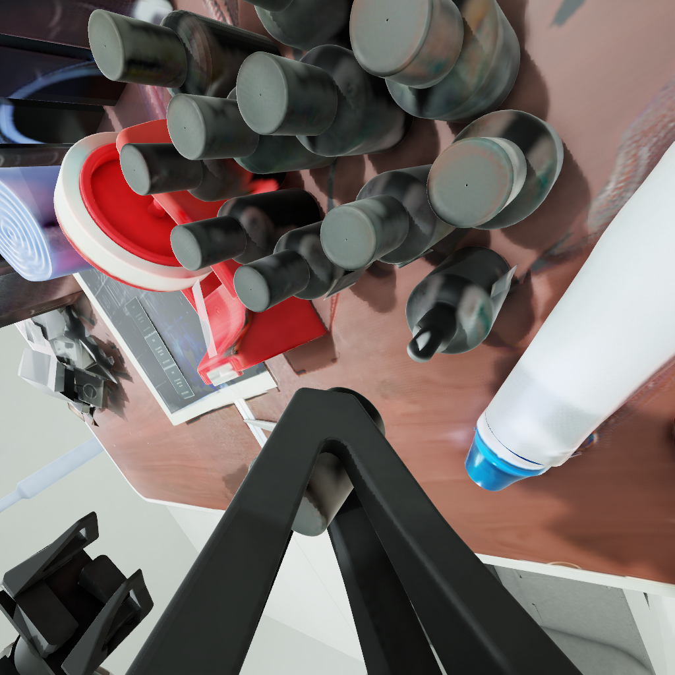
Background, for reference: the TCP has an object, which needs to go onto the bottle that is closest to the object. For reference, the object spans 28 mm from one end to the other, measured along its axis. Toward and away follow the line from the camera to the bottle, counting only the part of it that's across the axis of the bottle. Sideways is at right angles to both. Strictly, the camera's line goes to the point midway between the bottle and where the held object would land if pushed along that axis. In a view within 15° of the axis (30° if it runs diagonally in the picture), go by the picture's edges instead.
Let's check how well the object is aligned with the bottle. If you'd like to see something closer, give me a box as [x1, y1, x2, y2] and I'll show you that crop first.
[280, 310, 450, 480]
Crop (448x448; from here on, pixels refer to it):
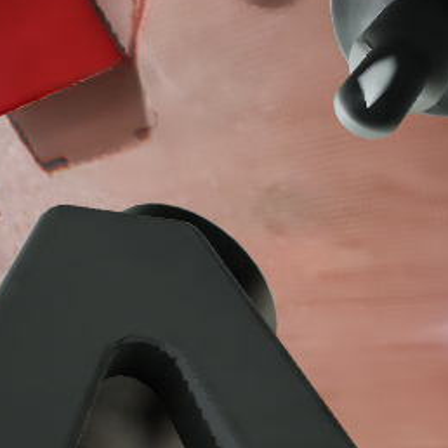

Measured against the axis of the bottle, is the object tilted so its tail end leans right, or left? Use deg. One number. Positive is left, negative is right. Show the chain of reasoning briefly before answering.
Leading end at (187, 287)
10 mm back along its center line: (134, 350)
If it were straight, that would be at (135, 351)
The difference has a component of 1.0 px left
At about 10.79 px/mm, that's 1.0 / 10.79 = 0.1 mm
Its tail end leans asin(0.1 / 10) = 1° that way, so its leading end points right
Final answer: 1

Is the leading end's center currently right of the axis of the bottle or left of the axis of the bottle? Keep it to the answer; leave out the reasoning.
Left

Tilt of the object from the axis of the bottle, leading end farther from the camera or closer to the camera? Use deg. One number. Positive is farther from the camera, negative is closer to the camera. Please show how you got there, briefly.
If it were straight, the object would be seen about 50° from end-on
It's seen about 50° from end-on
Its tail end leans 50 - 50 = 0°
Final answer: 0

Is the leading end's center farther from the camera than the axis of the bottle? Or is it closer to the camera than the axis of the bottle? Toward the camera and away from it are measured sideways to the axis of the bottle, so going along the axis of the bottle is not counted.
Farther

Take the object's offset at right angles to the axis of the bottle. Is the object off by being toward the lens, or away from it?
Away from the lens, 4.2 mm.
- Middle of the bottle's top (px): (366, 109)
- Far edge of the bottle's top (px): (349, 131)
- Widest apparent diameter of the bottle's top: 71 px
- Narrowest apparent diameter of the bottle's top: 57 px
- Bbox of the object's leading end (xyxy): [104, 199, 279, 370]
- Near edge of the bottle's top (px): (385, 86)
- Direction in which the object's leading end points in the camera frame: [0.53, -0.42, 0.74]
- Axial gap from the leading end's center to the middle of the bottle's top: 38.8 mm
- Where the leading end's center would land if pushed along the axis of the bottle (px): (329, 113)
